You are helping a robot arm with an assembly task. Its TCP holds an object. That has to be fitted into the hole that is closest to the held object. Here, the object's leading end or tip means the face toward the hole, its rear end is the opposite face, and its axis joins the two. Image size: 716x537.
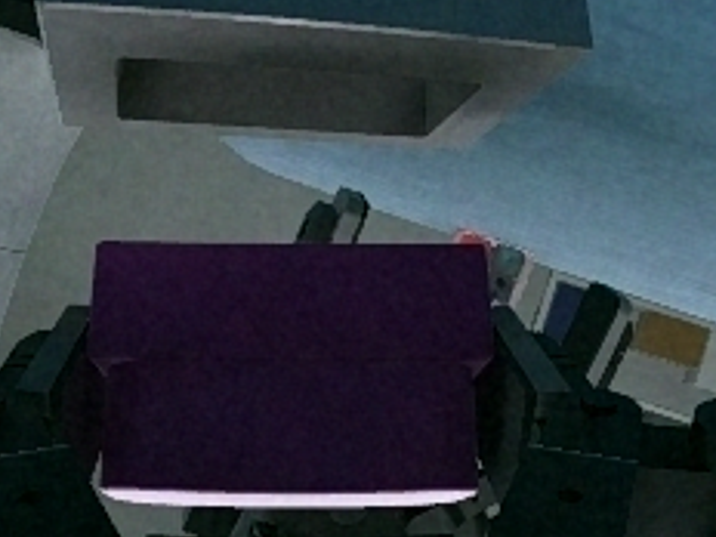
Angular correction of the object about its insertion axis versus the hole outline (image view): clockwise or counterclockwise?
clockwise
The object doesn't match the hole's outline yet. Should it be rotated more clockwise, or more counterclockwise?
It should be rotated more clockwise.
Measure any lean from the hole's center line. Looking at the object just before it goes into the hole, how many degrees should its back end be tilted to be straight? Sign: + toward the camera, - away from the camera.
-11°
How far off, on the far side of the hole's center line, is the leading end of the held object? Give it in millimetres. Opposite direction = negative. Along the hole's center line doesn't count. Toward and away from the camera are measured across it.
-1.6
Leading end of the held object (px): (289, 275)
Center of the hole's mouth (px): (290, 101)
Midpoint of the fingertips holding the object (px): (289, 362)
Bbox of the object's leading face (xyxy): [94, 239, 487, 302]
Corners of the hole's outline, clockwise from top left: (115, 56), (485, 84), (425, 138), (116, 119)
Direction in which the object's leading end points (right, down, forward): [0.01, -0.88, 0.48]
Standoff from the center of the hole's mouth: 32.4 mm
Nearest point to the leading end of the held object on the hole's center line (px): (289, 277)
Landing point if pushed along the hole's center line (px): (290, 98)
